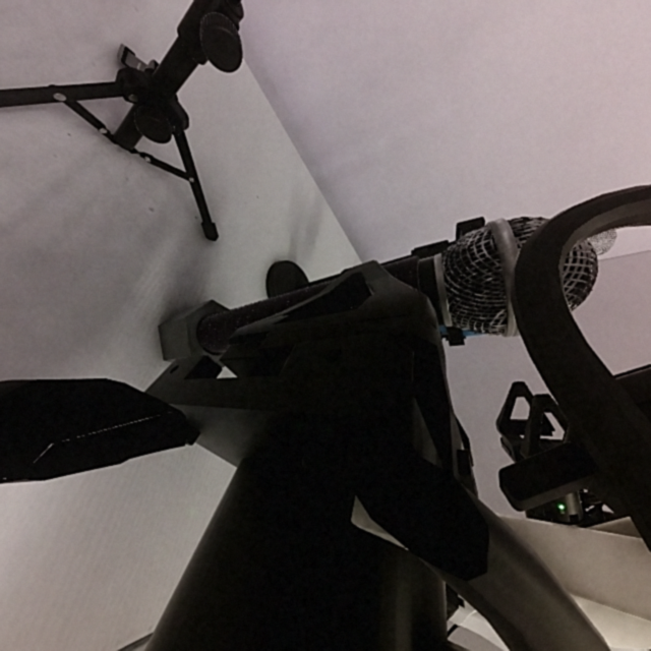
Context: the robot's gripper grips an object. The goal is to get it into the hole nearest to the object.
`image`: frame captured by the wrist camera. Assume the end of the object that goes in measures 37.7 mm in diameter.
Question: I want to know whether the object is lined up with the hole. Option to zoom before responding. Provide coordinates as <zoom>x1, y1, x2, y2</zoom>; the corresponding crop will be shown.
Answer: <zoom>150, 260, 260, 370</zoom>
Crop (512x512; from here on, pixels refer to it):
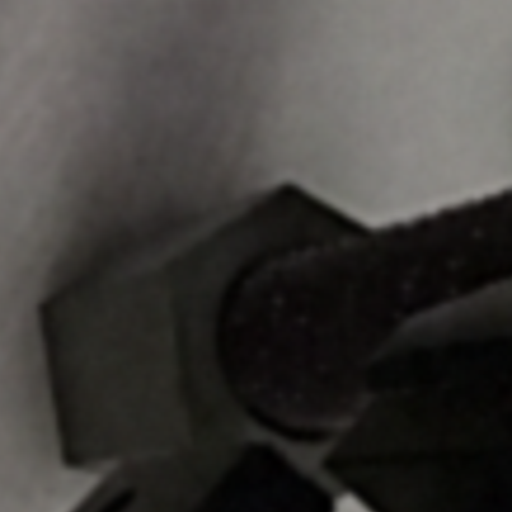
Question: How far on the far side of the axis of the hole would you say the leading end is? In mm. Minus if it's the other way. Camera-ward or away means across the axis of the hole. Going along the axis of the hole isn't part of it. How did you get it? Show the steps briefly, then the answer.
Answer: Leading end at (310, 341), hole at (317, 340)
Gap along the axis ≈ 2.6 mm
Pushed straight in, it lands at (302, 343)
Its miss has a component of 14.5 px towards the camera
Scale that way ≈ 4.47 px/mm
Offset = 14.5 / 4.47 = 3.2 mm
Answer: -3.2
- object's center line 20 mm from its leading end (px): (372, 329)
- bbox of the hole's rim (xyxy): [215, 240, 403, 442]
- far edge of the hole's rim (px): (400, 323)
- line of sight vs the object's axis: 33 degrees
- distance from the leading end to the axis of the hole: 3.3 mm
